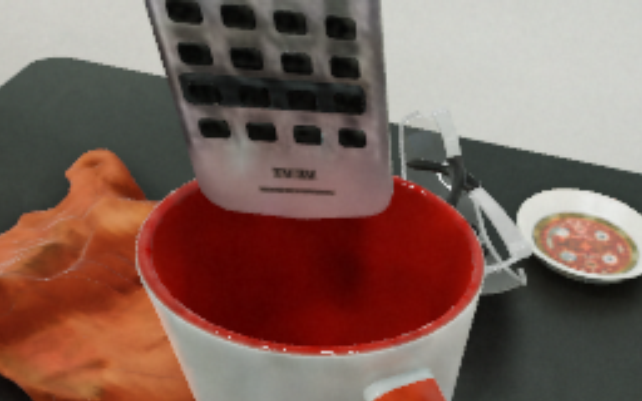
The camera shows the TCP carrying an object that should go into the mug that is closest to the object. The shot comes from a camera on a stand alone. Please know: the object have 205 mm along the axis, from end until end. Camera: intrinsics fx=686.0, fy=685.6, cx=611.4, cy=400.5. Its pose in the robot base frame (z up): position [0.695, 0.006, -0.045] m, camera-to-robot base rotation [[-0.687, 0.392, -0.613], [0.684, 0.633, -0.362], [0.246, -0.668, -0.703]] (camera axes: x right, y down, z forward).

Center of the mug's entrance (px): [324, 242]
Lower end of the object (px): [307, 207]
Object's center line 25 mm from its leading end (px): [292, 121]
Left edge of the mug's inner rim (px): [148, 238]
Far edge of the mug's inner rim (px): [318, 162]
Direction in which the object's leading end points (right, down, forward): [-0.17, 0.66, 0.73]
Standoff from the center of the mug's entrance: 5.6 mm
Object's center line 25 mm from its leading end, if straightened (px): [300, 122]
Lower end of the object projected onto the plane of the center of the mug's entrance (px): [308, 224]

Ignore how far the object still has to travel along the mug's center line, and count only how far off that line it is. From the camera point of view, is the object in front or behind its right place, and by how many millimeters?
Behind, 8.6 mm

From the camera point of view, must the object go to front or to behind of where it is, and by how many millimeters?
To front, 8.6 mm

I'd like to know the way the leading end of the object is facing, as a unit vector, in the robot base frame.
[-0.07, 0.04, -1.00]

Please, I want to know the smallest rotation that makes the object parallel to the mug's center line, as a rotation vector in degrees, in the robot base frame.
[-2, -4, 0]

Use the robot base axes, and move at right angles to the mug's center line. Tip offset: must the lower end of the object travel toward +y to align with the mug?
Yes

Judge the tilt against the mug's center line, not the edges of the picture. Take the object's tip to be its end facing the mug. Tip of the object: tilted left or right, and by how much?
Right by 4.5°

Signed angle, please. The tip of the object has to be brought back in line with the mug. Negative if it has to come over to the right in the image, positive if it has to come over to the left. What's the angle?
4.5°
